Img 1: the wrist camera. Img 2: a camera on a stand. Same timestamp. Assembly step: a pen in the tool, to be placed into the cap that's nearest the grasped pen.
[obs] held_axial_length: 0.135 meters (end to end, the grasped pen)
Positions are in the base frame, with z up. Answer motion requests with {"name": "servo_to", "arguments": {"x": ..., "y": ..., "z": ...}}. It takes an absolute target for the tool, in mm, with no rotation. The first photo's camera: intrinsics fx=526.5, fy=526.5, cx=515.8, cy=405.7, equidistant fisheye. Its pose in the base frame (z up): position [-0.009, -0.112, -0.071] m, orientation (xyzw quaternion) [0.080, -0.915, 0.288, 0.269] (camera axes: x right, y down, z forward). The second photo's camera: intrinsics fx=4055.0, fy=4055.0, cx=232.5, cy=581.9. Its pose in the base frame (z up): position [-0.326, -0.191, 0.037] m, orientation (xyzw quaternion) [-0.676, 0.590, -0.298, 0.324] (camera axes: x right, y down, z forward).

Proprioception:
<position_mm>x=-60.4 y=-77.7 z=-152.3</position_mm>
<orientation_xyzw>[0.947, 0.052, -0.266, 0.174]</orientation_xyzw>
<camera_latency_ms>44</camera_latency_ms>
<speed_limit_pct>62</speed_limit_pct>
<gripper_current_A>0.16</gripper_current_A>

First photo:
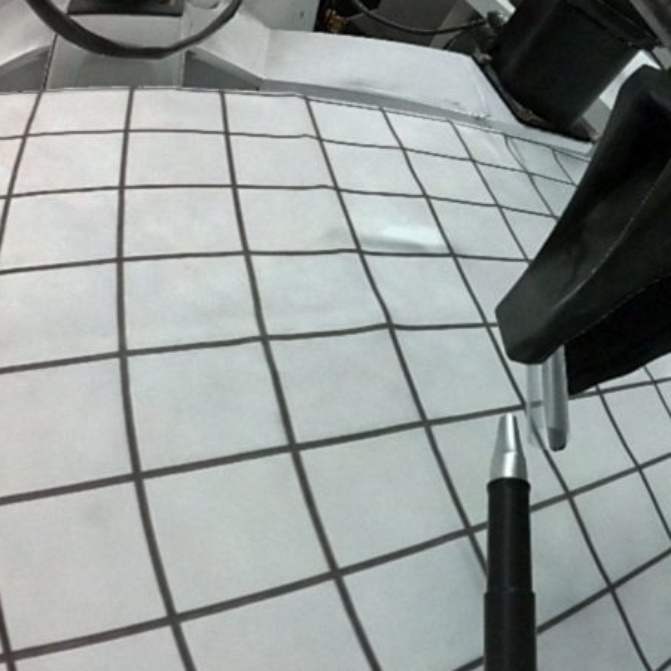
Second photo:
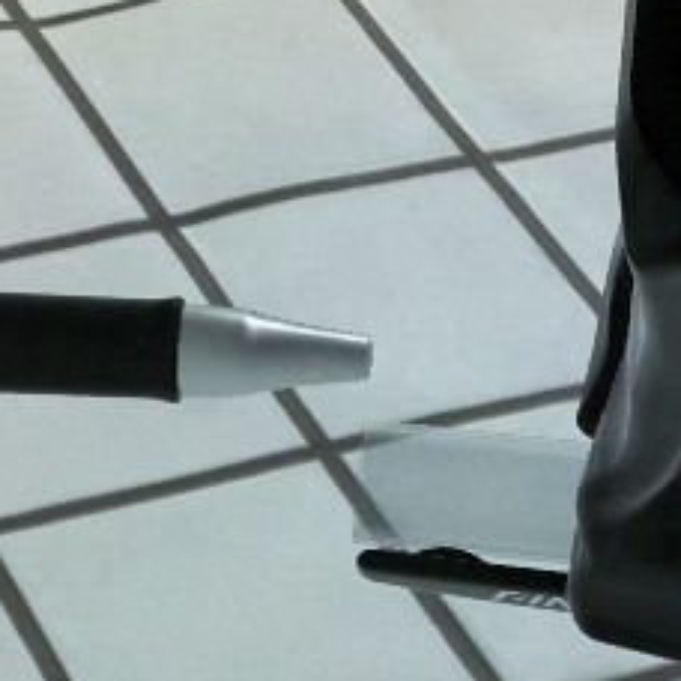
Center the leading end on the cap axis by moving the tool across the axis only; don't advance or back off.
{"name": "servo_to", "arguments": {"x": -73.1, "y": -77.7, "z": -155.4}}
